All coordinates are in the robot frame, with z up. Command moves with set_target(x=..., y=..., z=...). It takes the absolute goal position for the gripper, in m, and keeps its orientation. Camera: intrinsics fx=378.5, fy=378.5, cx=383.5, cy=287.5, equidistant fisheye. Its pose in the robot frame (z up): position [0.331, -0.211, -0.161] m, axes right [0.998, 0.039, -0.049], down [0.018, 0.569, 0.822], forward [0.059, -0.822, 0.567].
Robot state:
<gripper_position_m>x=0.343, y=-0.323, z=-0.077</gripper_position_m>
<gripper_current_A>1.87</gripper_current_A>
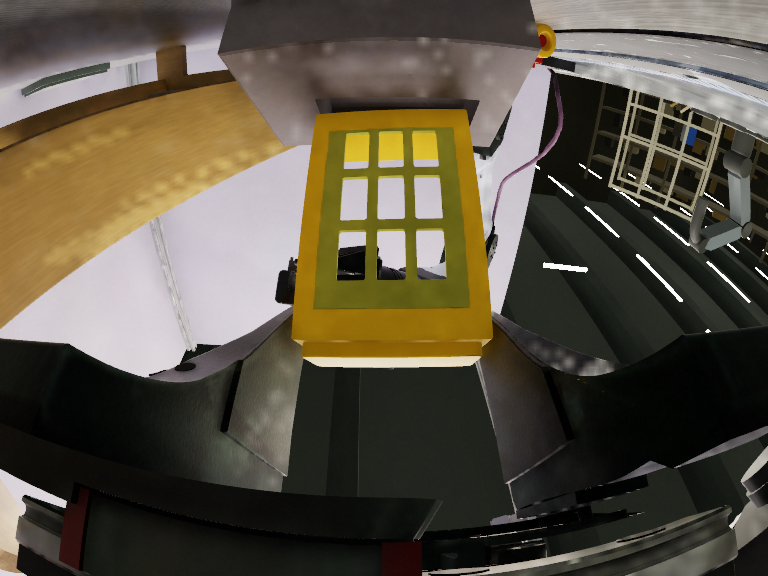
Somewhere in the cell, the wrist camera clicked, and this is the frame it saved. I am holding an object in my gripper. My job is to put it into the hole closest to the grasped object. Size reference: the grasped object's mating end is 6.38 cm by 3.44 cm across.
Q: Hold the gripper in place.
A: set_target(x=0.343, y=-0.323, z=-0.077)

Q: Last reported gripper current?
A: 1.87 A

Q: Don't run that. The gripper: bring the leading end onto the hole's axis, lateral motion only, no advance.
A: set_target(x=0.345, y=-0.320, z=-0.080)
